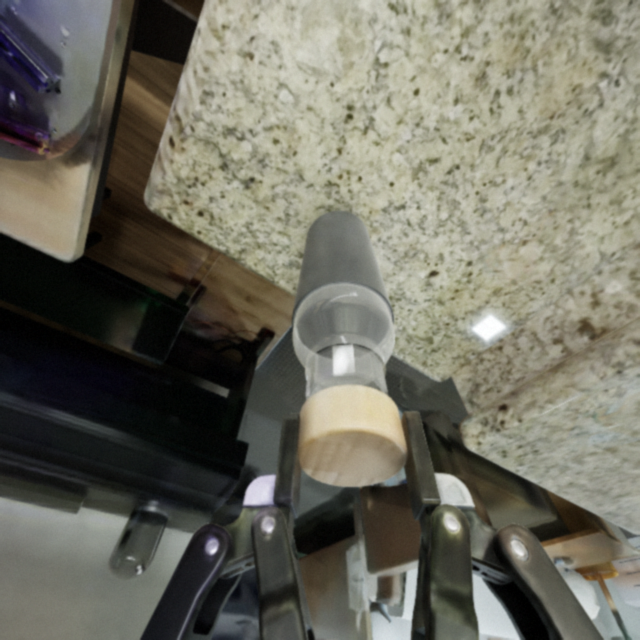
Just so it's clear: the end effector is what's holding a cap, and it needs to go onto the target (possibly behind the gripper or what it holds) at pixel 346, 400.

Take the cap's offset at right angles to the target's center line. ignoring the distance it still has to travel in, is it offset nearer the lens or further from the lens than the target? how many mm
further from the lens, 2.6 mm
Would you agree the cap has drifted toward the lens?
No
